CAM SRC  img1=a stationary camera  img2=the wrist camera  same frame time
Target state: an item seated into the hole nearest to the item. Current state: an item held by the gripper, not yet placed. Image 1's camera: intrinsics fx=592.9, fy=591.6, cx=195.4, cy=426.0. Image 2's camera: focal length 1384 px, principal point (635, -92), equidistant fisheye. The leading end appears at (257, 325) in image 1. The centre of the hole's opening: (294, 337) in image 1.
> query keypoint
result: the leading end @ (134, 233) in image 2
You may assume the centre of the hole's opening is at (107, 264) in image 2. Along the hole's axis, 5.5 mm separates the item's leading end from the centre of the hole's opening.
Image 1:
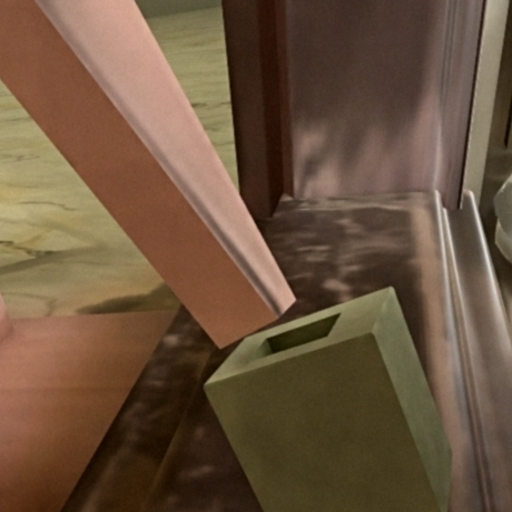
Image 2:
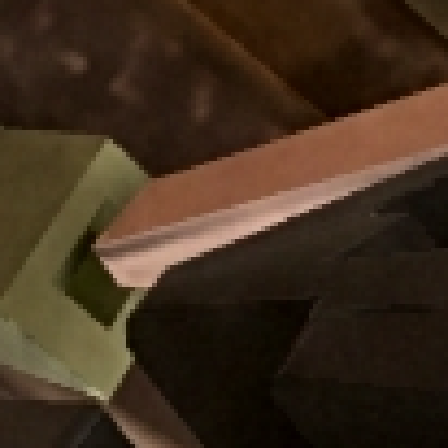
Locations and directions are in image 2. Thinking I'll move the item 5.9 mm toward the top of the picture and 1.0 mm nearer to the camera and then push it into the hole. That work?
No. That move goes the wrong way. Tilt the item's back end 9° toward the bottom of the picture and 4° nearer to the camera, pivoting on its leading end. Roll it 14° anticlockwise, as seen from its back end. Shift the item 5.9 mm toward the bottom of the picture and 1.0 mm nearer to the camera. Then slide it straight in.
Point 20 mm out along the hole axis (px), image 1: (255, 246)
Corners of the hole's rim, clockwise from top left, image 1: (266, 338), (341, 312), (327, 336), (246, 363)
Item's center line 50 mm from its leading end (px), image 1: (111, 106)
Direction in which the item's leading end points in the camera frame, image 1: [0.57, 0.79, 0.22]
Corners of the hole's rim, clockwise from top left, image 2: (106, 196), (161, 246), (108, 331), (50, 282)
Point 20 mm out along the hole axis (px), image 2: (173, 276)
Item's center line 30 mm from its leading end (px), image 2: (255, 219)
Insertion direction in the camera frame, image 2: [-0.80, 0.09, 0.59]
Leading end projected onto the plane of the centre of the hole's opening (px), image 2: (117, 230)
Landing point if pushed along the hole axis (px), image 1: (267, 348)
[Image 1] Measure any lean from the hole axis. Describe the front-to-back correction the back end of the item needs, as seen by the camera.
Leaning toward the camera
